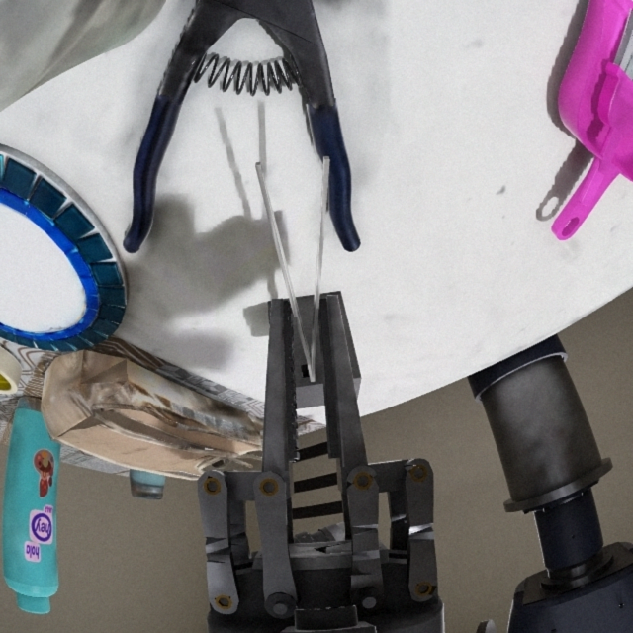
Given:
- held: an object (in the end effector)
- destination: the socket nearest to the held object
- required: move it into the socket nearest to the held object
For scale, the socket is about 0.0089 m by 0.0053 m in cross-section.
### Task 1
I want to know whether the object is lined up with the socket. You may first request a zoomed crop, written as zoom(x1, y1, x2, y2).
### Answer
zoom(240, 320, 340, 420)
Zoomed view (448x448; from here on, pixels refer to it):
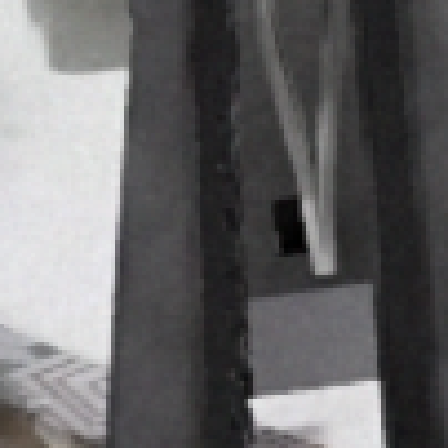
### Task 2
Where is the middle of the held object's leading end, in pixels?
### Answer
(323, 253)
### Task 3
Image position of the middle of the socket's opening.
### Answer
(293, 225)
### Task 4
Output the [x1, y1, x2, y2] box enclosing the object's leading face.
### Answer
[312, 230, 335, 277]
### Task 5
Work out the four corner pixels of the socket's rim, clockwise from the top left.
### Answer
(270, 199), (308, 194), (316, 251), (278, 257)
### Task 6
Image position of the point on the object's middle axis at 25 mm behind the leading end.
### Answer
(314, 165)
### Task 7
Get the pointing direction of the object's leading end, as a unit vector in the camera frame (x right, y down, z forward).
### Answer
[0.03, 0.58, 0.81]
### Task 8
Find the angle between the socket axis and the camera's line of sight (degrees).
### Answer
26
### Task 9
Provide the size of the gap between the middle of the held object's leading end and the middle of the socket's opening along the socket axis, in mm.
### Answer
3.3
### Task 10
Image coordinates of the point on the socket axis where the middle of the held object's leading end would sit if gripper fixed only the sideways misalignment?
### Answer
(291, 214)
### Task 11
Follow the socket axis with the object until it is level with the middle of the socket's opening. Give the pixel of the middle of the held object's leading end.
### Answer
(324, 263)
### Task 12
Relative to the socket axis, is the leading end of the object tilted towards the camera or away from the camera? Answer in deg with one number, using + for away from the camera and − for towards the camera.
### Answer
-1
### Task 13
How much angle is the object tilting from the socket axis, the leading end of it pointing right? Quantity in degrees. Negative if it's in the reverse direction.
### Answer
-1
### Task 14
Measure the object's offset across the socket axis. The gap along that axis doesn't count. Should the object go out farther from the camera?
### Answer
Yes
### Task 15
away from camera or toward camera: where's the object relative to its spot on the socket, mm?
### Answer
toward camera, 6.5 mm
